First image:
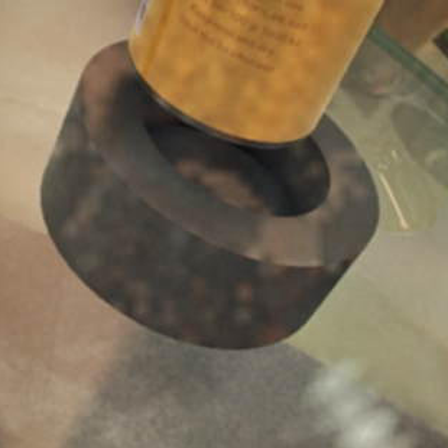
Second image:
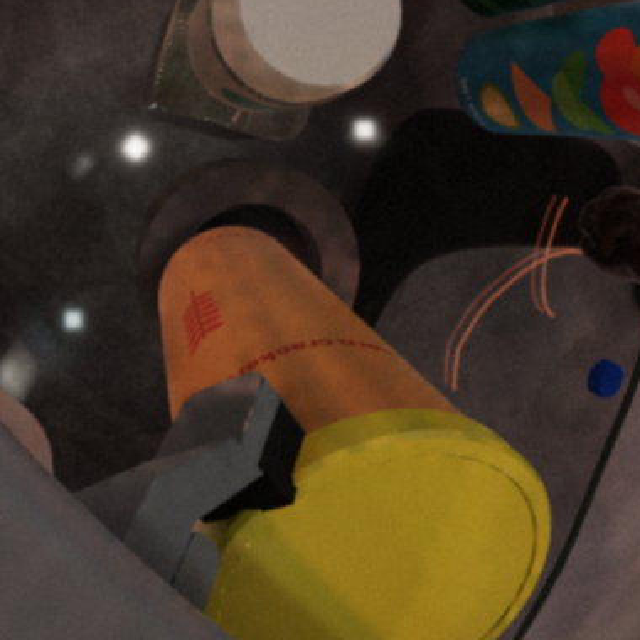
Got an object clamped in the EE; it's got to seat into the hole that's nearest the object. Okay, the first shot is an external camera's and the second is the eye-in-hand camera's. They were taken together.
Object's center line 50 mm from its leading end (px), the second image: (248,331)
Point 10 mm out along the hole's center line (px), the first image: (252,118)
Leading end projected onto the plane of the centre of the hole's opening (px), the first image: (208,112)
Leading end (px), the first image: (224,83)

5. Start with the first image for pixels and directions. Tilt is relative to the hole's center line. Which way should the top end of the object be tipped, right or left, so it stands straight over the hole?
It should be tipped right.

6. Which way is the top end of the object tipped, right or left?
It's tipped left.
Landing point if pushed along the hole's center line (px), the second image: (225,289)
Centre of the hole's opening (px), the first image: (239,140)
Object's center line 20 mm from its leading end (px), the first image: (246,32)
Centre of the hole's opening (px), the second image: (253,276)
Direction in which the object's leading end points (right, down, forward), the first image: [-0.40, 0.67, 0.62]
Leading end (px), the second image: (230,296)
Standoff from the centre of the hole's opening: 13 mm

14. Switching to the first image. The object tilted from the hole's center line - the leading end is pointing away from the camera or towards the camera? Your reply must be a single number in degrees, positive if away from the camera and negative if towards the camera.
-0.8

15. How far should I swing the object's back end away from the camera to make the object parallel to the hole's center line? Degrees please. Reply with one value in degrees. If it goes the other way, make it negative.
-0.8

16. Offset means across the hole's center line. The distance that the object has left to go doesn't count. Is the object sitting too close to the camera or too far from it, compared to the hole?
Too far

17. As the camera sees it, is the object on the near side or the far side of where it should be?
the far side

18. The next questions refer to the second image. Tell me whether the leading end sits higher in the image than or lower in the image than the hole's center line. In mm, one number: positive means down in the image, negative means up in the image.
6

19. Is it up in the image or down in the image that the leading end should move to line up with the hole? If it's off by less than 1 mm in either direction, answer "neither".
Up
